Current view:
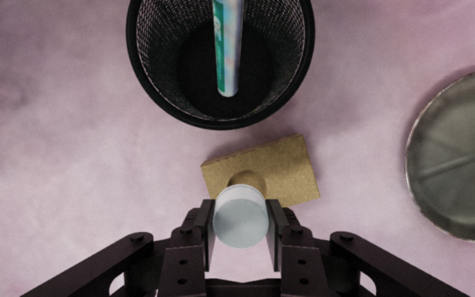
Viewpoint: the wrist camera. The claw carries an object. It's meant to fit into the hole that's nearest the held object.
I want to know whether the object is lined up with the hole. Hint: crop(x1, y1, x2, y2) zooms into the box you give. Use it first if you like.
crop(180, 150, 290, 260)
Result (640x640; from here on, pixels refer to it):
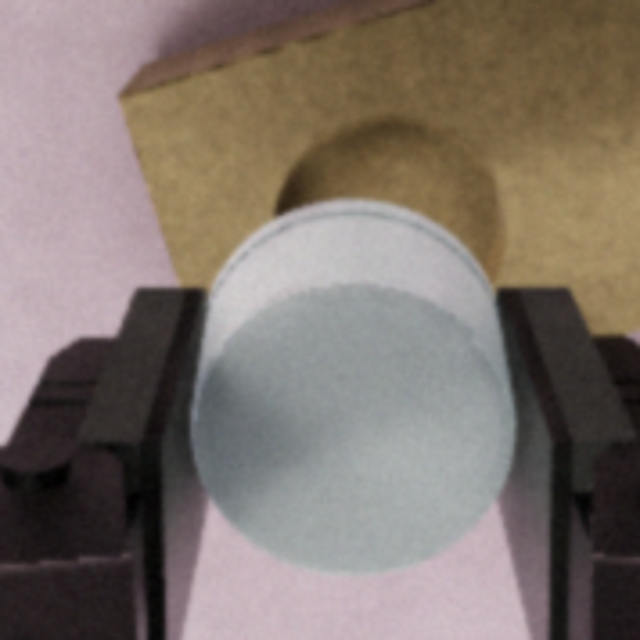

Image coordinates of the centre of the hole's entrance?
(390, 231)

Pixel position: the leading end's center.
(352, 338)

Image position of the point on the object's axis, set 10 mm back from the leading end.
(352, 386)

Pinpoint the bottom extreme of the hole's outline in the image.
(389, 344)

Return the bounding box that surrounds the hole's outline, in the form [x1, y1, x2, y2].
[273, 116, 506, 344]

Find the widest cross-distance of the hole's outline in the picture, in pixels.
234

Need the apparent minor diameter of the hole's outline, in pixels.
227

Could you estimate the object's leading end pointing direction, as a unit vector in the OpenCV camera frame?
[0.01, -0.24, 0.97]

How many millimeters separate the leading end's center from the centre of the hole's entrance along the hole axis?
Hard to tell from nearly end-on: probably 40 to 62 mm. A side view would help.

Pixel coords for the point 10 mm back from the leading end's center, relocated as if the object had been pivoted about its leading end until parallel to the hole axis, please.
(352, 372)

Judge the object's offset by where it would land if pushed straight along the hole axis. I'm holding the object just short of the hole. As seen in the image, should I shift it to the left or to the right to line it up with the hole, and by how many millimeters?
To the right, 5.2 mm

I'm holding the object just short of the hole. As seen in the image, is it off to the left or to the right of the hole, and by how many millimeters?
To the left, 5.2 mm

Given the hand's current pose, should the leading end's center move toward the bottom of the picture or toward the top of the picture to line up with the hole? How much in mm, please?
1.5 mm down

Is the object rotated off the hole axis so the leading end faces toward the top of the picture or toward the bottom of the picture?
up

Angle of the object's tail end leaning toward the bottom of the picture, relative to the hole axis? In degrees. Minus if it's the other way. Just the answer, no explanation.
8
